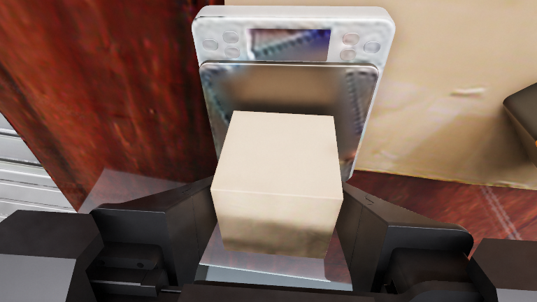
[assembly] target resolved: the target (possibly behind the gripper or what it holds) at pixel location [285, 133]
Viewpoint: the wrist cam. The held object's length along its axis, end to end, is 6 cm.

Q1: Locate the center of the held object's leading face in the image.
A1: (281, 148)
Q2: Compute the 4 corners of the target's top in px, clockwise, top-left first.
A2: (195, 62), (382, 65), (347, 184), (220, 178)
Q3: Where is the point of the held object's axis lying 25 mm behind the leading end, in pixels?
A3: (278, 177)
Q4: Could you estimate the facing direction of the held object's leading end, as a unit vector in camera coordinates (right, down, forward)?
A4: [0.09, -0.70, 0.71]
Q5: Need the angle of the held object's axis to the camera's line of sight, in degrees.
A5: 44 degrees
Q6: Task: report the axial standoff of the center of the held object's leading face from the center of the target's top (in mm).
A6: 7.2 mm
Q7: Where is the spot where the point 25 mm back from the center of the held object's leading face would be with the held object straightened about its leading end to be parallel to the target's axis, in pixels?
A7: (279, 177)
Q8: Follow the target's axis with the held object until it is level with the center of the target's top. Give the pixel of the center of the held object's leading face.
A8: (281, 141)
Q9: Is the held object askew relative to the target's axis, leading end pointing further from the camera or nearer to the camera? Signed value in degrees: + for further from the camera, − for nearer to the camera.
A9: 0
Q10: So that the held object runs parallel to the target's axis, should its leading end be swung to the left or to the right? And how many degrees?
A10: Left, 1 degree
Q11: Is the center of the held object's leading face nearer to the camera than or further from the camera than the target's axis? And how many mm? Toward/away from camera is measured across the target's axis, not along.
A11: Further, 7.1 mm
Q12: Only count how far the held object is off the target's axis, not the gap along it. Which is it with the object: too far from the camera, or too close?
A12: Too far from the camera, 7.1 mm.
